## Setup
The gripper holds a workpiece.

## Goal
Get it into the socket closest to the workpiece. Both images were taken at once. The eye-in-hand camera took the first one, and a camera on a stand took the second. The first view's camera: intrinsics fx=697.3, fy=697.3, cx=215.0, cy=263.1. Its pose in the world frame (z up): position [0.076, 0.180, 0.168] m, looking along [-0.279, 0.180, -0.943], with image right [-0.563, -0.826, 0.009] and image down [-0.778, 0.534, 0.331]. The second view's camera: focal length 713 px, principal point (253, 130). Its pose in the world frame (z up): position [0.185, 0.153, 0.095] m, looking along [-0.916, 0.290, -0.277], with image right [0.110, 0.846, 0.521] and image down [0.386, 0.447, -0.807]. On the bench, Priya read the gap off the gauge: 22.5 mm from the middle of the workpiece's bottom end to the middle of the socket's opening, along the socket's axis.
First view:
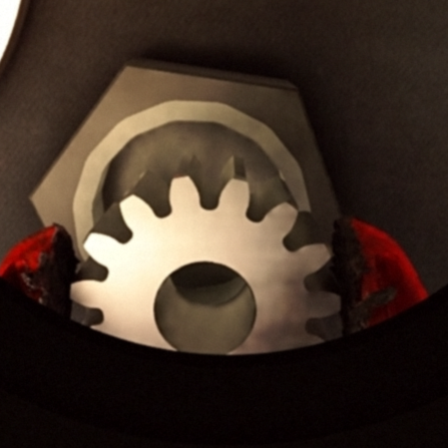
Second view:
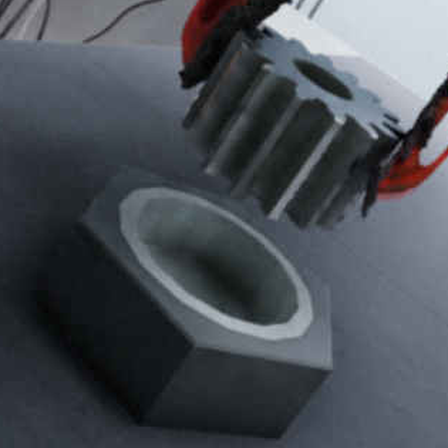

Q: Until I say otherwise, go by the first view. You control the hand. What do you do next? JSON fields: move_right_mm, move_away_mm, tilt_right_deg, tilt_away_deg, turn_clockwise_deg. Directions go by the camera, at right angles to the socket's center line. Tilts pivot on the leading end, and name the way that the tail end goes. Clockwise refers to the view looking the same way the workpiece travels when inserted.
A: {"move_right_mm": -3.8, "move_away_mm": -2.3, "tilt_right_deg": 2, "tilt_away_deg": 4, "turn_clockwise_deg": 0}
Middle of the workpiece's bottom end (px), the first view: (208, 266)
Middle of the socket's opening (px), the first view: (192, 220)
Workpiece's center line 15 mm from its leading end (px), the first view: (206, 290)
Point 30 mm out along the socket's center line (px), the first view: (188, 266)
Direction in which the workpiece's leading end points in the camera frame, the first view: [0.01, -0.27, 0.96]
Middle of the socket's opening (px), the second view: (219, 256)
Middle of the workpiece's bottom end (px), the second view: (262, 168)
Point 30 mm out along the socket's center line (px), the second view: (288, 153)
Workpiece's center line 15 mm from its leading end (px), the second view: (297, 116)
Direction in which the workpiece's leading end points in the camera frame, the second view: [-0.51, 0.79, 0.34]
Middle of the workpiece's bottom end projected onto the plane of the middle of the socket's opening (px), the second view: (212, 244)
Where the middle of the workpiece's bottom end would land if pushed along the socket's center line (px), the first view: (208, 231)
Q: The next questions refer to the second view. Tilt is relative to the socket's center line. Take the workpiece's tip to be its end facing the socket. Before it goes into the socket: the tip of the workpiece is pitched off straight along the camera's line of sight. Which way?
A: Away from the lens
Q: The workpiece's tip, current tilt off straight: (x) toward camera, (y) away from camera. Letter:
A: y
